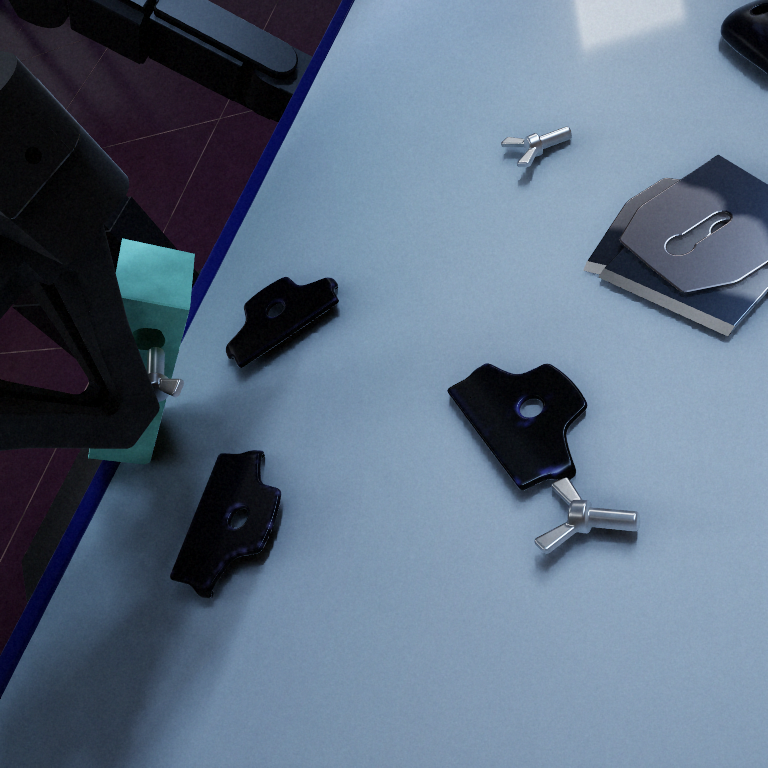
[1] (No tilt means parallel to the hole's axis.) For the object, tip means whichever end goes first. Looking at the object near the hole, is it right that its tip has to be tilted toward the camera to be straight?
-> Yes
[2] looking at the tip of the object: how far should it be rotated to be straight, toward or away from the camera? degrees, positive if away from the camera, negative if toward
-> -4°
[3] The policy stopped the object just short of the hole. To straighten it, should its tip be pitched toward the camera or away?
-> Its tip should be pitched toward the camera.
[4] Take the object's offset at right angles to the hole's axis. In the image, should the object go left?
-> Yes
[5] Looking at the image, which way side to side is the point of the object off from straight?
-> Left
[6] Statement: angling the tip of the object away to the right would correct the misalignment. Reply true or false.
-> true
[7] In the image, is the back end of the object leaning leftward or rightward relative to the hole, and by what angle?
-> Rightward, 3°
